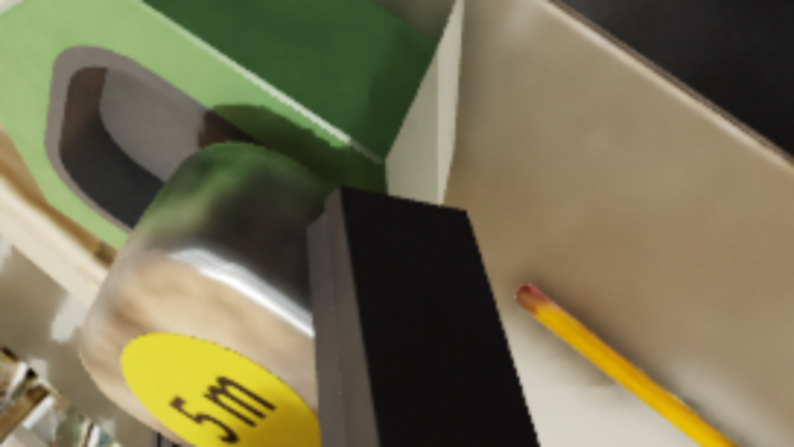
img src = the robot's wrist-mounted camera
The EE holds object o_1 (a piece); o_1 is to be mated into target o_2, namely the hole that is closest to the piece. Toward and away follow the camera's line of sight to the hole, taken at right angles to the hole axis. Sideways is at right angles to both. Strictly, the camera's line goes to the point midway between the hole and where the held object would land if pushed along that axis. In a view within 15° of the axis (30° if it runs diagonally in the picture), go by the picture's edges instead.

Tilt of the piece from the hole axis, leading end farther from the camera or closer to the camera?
Farther

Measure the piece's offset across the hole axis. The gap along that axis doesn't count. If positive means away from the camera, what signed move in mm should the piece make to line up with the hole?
+17.6 mm

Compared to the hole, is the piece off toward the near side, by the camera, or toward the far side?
Toward the near side, 17.6 mm.

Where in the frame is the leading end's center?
(284, 268)

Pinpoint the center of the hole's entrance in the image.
(170, 189)

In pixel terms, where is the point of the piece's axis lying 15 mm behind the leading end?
(255, 334)

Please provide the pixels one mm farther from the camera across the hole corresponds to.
2.0

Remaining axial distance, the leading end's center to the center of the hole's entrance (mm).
9.0 mm

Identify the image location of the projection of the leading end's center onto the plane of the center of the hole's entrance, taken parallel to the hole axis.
(303, 231)

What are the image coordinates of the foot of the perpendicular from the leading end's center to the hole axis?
(147, 220)
